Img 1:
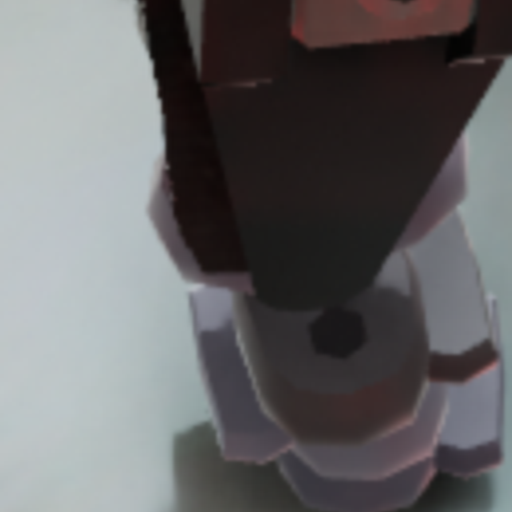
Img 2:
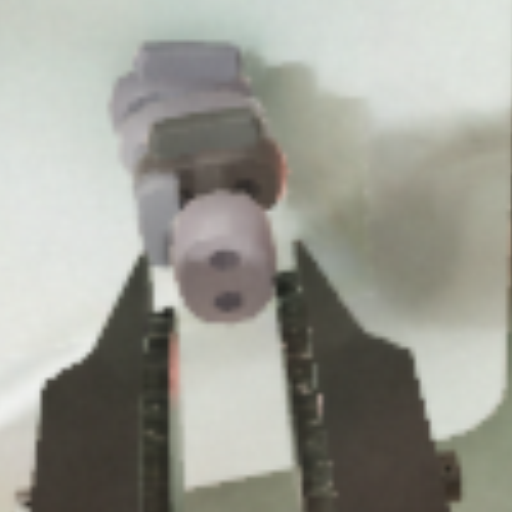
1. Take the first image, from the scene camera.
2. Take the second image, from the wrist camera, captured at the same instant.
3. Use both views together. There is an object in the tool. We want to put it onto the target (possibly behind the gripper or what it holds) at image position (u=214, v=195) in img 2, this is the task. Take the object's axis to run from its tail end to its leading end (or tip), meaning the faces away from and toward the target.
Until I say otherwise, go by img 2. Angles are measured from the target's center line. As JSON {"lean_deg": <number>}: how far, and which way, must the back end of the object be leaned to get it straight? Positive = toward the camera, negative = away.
{"lean_deg": 8}
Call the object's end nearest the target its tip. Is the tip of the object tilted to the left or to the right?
The tip is tilted to the right.
